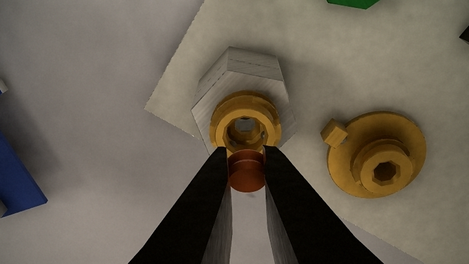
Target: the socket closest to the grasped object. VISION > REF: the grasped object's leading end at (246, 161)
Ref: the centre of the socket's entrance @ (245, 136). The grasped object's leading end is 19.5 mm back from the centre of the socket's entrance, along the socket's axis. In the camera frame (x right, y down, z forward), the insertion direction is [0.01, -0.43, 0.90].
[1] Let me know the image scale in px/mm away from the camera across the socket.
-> 2.8
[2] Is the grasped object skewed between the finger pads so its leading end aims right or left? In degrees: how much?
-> 0°
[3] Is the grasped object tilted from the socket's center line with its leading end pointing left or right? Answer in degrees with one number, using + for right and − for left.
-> -1
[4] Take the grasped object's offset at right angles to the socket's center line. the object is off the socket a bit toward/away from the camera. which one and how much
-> toward, 2 mm
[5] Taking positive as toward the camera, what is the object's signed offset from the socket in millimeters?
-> +2 mm
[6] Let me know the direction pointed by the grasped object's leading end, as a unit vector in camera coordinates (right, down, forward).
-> [-0.01, -0.69, 0.72]
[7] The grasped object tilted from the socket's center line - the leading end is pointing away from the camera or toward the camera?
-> Toward
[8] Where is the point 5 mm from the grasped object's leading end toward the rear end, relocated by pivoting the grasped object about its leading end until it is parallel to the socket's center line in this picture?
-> (247, 170)
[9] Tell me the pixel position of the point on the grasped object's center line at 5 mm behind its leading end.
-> (247, 175)
